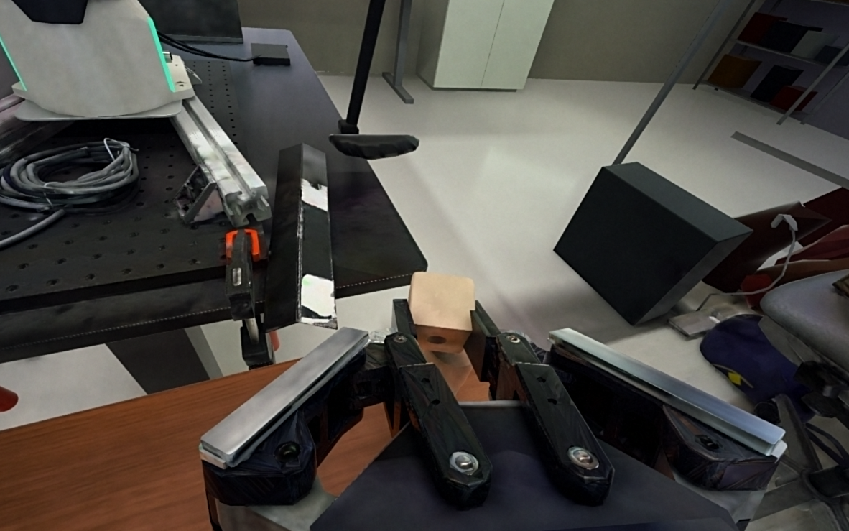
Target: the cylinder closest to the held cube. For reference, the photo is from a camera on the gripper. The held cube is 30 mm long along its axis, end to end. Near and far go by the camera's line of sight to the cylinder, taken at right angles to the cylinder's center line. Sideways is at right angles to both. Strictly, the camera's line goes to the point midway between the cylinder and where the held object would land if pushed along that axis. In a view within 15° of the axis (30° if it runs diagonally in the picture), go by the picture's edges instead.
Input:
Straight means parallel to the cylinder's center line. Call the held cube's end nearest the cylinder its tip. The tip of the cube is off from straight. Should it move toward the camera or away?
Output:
toward

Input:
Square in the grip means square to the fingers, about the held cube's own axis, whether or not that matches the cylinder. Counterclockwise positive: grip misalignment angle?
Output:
-8°

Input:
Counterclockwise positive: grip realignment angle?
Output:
+8°

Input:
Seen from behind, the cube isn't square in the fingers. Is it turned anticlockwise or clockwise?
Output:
clockwise

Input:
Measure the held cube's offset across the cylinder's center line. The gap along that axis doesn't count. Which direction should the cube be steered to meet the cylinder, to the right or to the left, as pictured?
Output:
It should be steered to the right.
